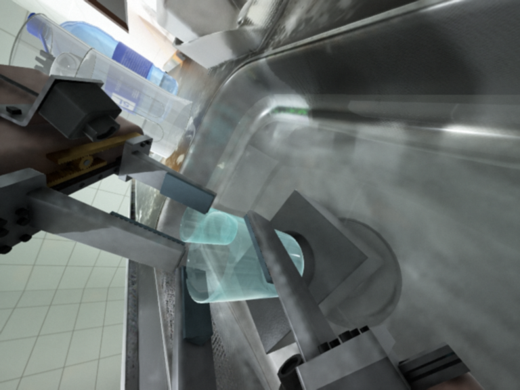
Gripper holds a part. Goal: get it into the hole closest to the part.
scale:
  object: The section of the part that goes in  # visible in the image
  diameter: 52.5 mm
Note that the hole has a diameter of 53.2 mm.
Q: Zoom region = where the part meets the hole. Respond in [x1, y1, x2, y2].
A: [160, 170, 360, 370]
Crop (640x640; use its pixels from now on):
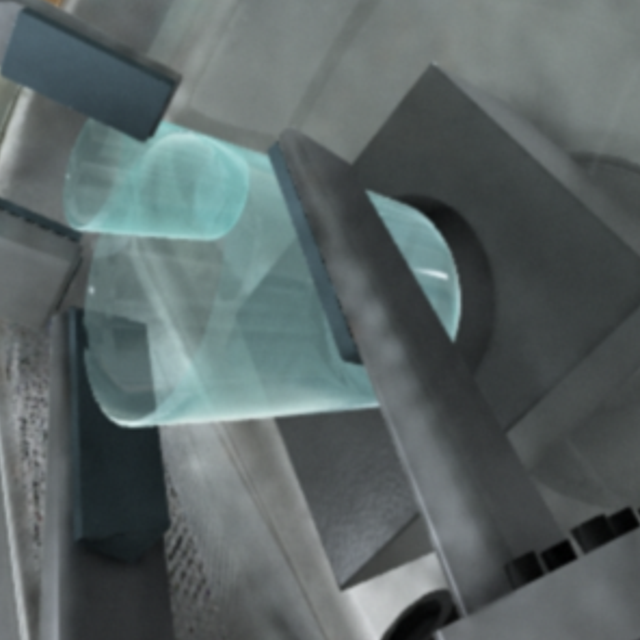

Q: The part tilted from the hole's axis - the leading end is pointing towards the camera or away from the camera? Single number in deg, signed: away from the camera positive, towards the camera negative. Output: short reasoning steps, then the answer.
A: If it were straight, the part would be seen about 39° from end-on
It's seen about 41° from end-on
Its rear end leans 41 - 39 = 2° away from the camera, so its leading end points towards the camera
Answer: -2

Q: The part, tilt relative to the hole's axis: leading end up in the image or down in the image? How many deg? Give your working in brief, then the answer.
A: Leading end at (385,297)
50 mm back along its center line: (234,276)
If it were straight, that would be at (239,287)
The difference has a component of 11.1 px up in the image
At about 4.91 px/mm, that's 11.1 / 4.91 = 2.3 mm
Its rear end leans asin(2.3 / 50) = 3° that way, so its leading end points down in the image
Answer: 3° down

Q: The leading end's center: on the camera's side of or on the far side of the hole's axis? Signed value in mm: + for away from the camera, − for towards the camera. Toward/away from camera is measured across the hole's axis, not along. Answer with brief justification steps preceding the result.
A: Leading end at (385,297), hole at (406,292)
Gap along the axis ≈ 3.9 mm
Pushed straight in, it lands at (393,298)
Its miss has a component of 12.0 px away from the camera
Scale that way ≈ 2.93 px/mm
Offset = 12.0 / 2.93 = 4.1 mm
Answer: 4.1
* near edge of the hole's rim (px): (495,298)
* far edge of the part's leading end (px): (322,292)
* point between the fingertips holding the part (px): (200,243)
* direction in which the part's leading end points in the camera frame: [0.73, 0.32, 0.61]
